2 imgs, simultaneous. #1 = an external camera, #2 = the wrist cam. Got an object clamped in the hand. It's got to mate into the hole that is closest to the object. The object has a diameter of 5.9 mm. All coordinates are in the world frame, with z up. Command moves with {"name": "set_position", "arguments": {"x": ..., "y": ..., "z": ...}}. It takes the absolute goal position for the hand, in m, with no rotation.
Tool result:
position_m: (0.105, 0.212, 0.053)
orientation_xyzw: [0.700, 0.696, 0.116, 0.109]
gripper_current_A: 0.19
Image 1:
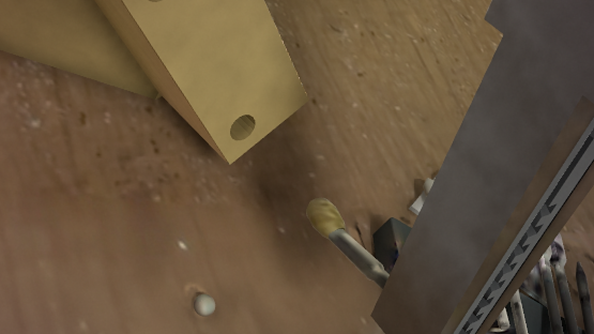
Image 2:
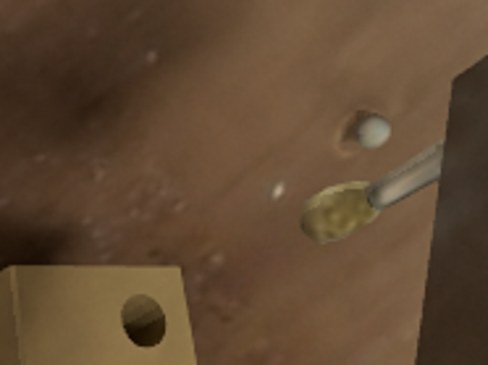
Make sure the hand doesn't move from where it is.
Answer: {"name": "set_position", "arguments": {"x": 0.105, "y": 0.212, "z": 0.053}}
